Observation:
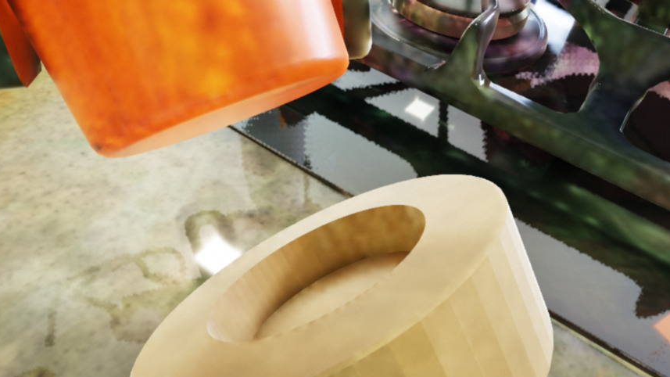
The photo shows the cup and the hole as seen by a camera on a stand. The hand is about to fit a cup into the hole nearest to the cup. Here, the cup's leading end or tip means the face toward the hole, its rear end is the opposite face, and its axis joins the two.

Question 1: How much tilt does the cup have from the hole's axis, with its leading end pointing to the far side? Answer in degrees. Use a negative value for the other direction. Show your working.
If it were straight, the cup would be seen about 91° from end-on
It's seen about 94° from end-on
Its rear end leans 94 - 91 = 3° to the far side, so its leading end points to the near side
So: -3
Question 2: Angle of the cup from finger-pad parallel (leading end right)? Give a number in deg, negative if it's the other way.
+12
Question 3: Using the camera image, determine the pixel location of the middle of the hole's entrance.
(316, 262)
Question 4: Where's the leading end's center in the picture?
(234, 116)
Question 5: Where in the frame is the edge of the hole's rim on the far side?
(301, 235)
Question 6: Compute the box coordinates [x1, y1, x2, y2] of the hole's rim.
[207, 205, 424, 342]
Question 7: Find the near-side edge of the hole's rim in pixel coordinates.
(340, 306)
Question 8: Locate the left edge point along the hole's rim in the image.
(207, 322)
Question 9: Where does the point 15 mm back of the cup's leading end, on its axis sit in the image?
(200, 39)
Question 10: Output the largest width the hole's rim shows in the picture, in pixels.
245 px
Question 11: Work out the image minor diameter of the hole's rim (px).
81 px
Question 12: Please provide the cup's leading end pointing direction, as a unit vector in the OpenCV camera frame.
[0.35, 0.91, 0.24]
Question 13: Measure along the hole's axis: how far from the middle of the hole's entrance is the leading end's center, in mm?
35.2 mm
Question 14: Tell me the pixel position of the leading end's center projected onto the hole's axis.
(236, 115)
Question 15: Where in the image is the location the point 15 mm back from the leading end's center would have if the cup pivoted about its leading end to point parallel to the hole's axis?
(193, 41)
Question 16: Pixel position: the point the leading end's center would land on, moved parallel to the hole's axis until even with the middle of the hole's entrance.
(314, 264)
